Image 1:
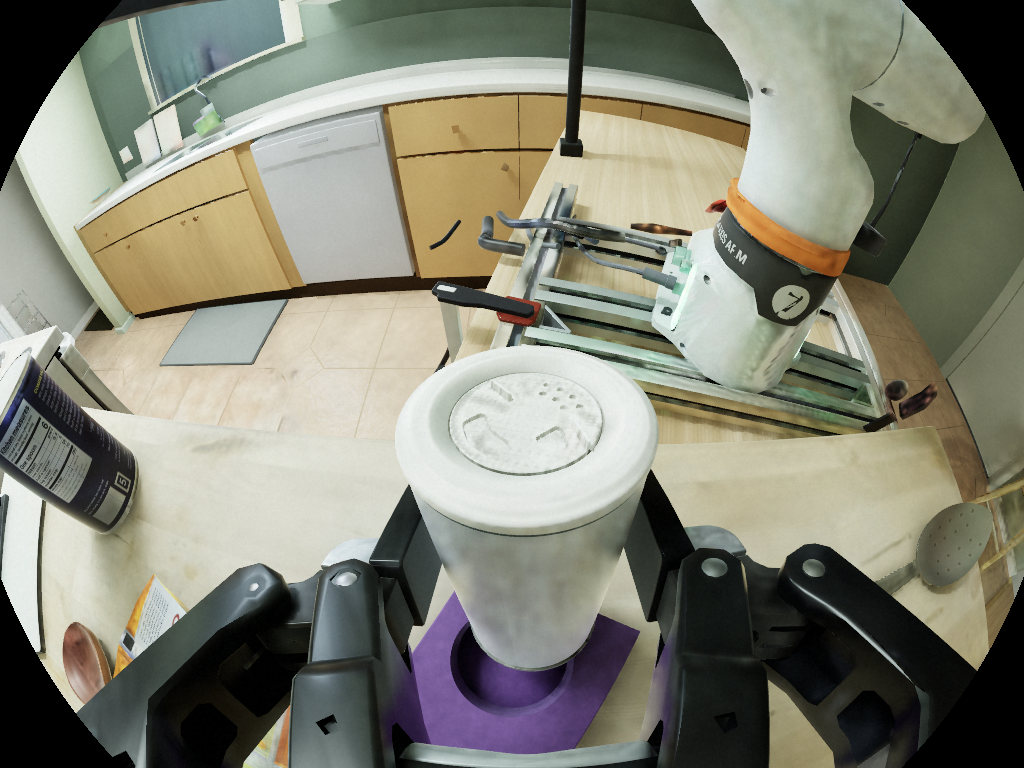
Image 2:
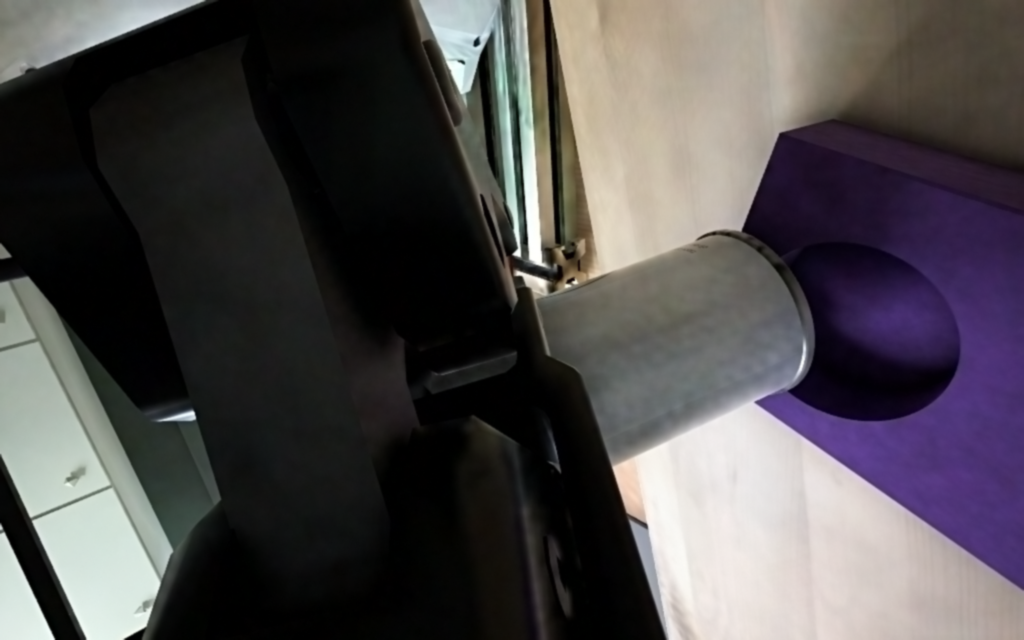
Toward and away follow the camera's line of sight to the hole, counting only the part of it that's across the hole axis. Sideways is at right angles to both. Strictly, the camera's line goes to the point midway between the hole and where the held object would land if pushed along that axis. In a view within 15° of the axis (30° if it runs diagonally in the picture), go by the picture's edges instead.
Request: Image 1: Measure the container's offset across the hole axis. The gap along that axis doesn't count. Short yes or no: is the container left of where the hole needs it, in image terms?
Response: No
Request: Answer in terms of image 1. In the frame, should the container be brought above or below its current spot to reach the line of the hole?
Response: Below
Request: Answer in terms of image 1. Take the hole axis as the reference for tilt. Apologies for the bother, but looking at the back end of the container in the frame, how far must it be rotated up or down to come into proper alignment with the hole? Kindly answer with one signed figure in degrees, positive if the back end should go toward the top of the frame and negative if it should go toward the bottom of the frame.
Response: -17°
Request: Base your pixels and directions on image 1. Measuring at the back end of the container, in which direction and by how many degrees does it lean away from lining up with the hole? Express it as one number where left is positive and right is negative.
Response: +3°
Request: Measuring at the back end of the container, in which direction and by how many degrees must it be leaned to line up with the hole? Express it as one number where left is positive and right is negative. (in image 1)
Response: -3°
